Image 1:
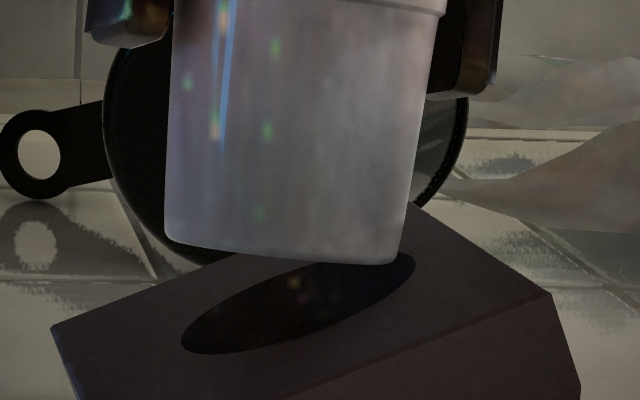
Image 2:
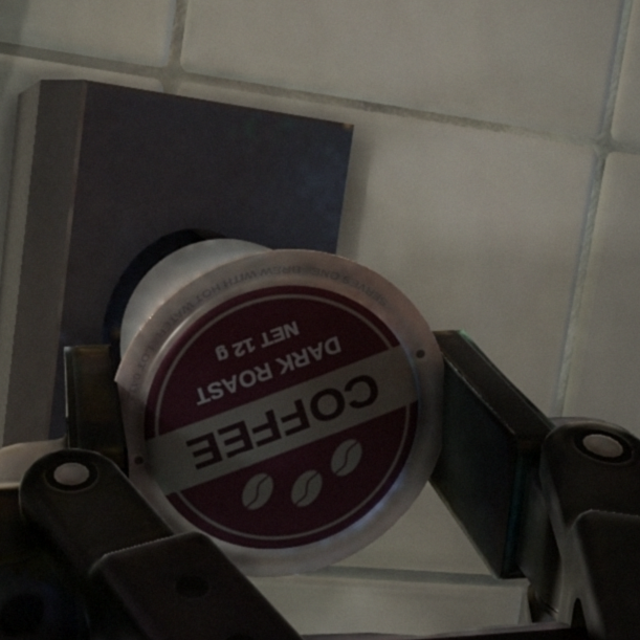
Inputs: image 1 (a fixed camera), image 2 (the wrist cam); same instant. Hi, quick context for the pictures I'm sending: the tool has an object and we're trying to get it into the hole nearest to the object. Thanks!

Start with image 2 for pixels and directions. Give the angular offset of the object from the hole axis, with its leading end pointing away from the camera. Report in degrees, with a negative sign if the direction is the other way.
+25
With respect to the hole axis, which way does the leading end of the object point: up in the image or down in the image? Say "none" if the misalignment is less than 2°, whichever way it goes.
up
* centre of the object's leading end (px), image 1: (279, 251)
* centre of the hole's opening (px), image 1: (297, 301)
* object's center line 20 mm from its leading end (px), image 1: (293, 127)
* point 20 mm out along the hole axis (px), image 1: (257, 186)
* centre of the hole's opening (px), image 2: (187, 330)
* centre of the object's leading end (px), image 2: (218, 335)
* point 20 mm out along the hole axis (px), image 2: (255, 352)
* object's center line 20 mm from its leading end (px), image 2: (242, 367)
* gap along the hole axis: 8.9 mm
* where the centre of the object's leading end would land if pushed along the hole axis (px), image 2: (189, 326)
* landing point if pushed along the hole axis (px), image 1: (297, 302)
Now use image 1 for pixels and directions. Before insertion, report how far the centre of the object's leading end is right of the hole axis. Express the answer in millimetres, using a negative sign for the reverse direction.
-0.1
